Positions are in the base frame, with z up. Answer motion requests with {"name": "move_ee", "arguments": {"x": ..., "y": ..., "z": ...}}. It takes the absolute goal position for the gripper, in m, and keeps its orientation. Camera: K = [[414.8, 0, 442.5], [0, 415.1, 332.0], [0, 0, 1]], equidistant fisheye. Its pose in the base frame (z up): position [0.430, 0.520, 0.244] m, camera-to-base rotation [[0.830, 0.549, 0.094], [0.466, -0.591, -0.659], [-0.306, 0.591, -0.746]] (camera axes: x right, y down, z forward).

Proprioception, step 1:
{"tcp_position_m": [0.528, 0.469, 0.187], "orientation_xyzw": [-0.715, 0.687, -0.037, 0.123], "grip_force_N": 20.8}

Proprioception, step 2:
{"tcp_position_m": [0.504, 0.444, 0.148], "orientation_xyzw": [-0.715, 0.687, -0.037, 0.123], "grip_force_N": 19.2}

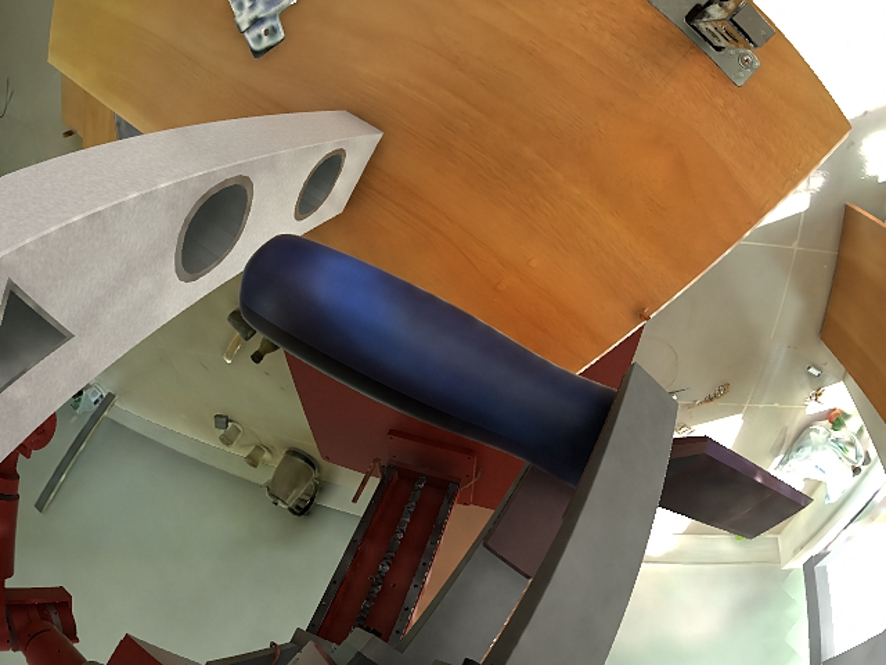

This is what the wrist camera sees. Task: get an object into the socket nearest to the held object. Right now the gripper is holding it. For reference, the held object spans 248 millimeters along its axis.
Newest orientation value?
[-0.715, 0.687, -0.037, 0.123]

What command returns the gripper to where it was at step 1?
{"name": "move_ee", "arguments": {"x": 0.528, "y": 0.469, "z": 0.187}}

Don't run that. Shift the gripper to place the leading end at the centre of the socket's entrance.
{"name": "move_ee", "arguments": {"x": 0.477, "y": 0.433, "z": 0.133}}

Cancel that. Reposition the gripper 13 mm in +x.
{"name": "move_ee", "arguments": {"x": 0.517, "y": 0.444, "z": 0.148}}
